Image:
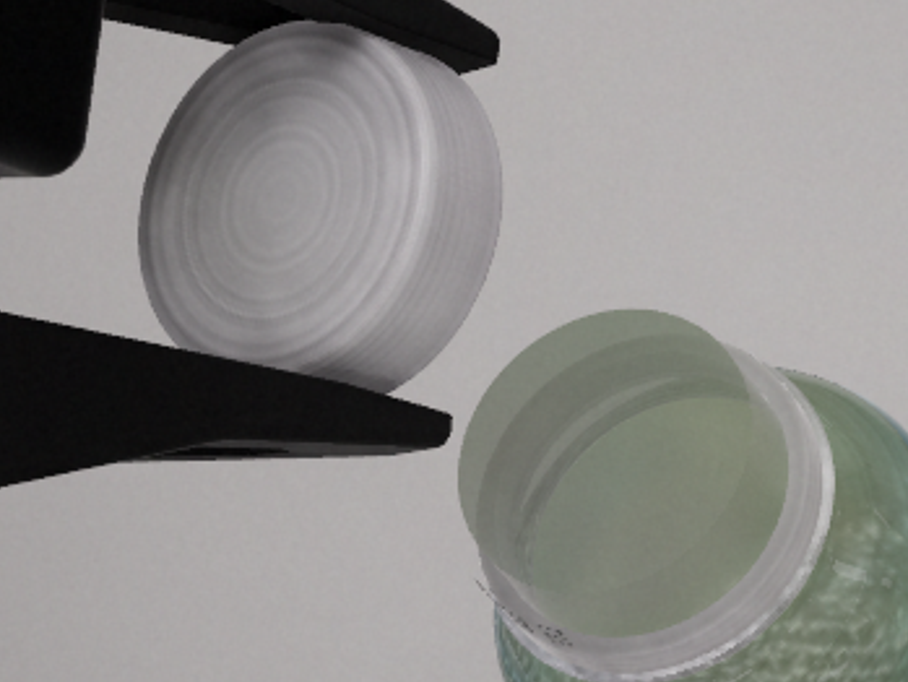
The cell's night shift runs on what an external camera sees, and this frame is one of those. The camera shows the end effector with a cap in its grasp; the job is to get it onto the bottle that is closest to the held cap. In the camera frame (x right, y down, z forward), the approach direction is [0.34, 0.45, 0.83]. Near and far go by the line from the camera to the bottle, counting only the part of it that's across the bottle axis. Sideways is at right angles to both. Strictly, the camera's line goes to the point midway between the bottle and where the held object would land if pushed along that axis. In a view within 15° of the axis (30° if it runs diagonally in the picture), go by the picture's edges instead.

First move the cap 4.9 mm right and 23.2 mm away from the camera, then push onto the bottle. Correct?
No. That move goes the wrong way. Swing the cap's upper end 18 deg right, pivoting on its lower end. Shift the cap 4.9 mm right and 23.2 mm towards the camera. Then push it straight on.
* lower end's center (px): (353, 227)
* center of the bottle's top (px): (603, 449)
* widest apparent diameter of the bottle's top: 319 px
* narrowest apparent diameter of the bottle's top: 260 px
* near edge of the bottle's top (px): (690, 550)
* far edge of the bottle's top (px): (519, 351)
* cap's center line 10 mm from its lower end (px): (294, 204)
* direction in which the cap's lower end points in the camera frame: [0.56, 0.23, 0.80]
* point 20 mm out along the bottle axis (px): (533, 367)
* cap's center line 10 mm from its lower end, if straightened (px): (315, 183)
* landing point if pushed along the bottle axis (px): (457, 348)
